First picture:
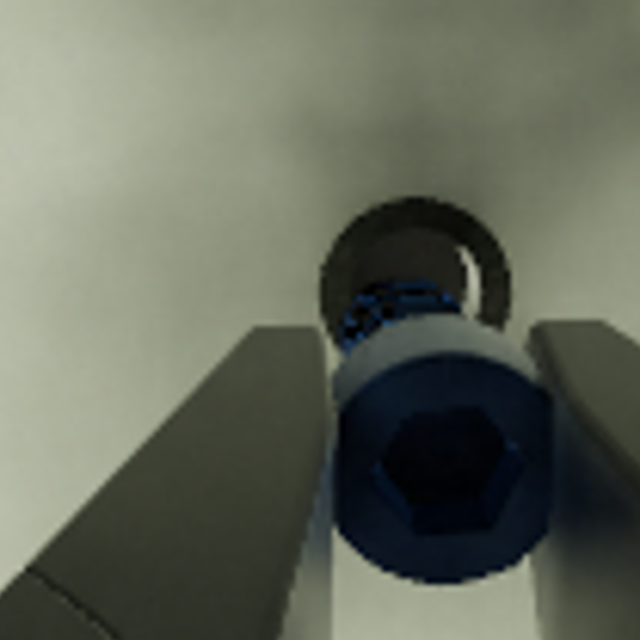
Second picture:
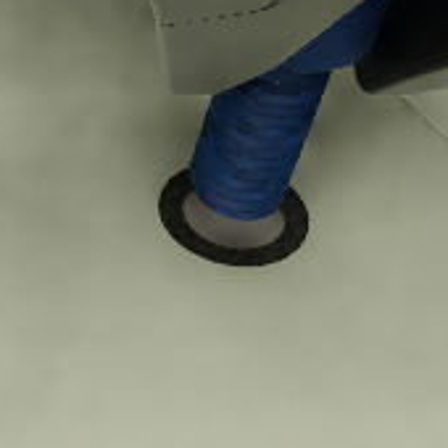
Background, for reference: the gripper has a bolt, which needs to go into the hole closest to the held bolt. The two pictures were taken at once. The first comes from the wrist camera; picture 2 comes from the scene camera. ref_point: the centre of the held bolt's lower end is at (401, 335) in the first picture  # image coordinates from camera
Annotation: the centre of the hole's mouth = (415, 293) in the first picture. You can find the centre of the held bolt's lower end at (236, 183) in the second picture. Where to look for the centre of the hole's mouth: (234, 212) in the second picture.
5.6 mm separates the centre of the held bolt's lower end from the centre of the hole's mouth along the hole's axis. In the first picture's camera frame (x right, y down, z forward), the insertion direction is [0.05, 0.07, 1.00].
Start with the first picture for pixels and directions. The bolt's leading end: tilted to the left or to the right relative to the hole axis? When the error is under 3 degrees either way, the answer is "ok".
ok
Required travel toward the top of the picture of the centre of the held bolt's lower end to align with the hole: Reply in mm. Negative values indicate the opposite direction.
2
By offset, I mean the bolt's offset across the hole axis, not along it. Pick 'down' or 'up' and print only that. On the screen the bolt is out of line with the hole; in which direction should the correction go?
up
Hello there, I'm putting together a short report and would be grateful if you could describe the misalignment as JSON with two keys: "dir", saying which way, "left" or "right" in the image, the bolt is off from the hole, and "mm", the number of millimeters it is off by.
{"dir": "left", "mm": 1}
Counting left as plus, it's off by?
1 mm
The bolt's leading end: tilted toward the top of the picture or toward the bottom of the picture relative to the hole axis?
up
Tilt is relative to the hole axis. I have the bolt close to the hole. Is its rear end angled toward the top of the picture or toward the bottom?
Bottom
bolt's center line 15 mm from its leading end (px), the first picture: (421, 396)
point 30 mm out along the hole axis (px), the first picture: (450, 350)
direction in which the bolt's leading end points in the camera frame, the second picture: [-0.33, 0.63, 0.70]
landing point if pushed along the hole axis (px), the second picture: (225, 230)
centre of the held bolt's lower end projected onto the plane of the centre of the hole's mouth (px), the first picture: (397, 325)
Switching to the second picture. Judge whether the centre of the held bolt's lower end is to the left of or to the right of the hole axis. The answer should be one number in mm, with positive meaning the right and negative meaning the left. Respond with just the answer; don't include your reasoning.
0
